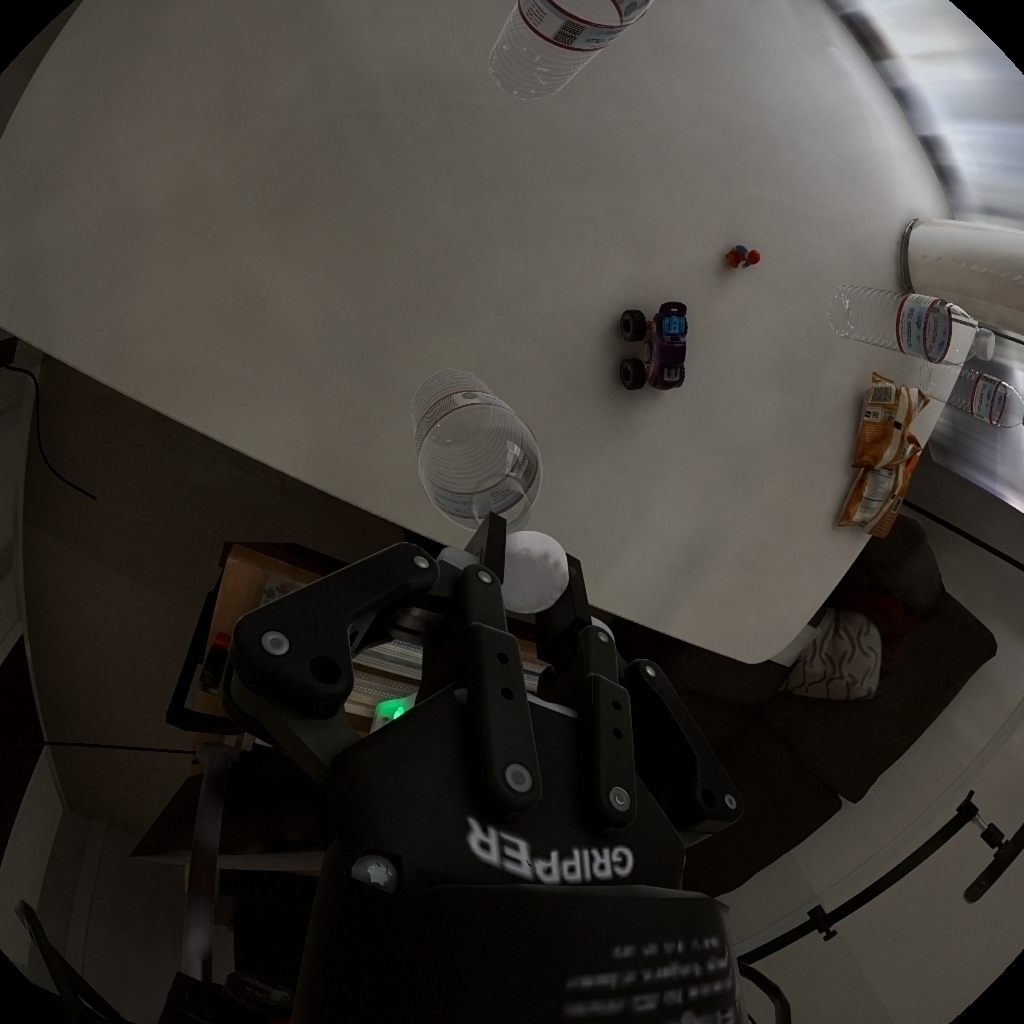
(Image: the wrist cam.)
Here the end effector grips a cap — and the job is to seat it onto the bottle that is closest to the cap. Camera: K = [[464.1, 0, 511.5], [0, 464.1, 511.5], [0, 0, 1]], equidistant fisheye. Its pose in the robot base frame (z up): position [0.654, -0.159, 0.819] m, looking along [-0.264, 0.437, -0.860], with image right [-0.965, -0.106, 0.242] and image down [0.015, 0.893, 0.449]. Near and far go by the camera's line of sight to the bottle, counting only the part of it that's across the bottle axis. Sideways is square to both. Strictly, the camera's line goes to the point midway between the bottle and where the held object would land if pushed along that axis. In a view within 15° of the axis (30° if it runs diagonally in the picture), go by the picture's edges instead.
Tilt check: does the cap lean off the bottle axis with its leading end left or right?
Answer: right

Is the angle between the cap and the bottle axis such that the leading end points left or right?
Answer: right
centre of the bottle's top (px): (504, 514)
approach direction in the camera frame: [-0.24, -0.45, 0.86]

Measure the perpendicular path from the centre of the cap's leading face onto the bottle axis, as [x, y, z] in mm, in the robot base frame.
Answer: [0.9, -3.6, 0.0]
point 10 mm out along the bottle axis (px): (510, 526)

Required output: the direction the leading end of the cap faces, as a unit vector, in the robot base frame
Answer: [-0.25, -0.03, -0.97]
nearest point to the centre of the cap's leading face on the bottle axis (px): (525, 556)
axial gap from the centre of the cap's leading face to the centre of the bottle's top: 32.1 mm
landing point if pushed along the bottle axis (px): (506, 522)

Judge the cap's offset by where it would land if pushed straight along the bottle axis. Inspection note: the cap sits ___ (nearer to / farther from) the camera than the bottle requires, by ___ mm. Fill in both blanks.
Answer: Farther from, 3.6 mm

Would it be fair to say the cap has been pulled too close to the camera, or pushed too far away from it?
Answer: pushed
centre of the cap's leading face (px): (527, 564)

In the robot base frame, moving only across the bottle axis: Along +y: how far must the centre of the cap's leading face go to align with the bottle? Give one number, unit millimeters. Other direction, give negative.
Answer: -3.6
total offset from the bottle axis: 3.7 mm
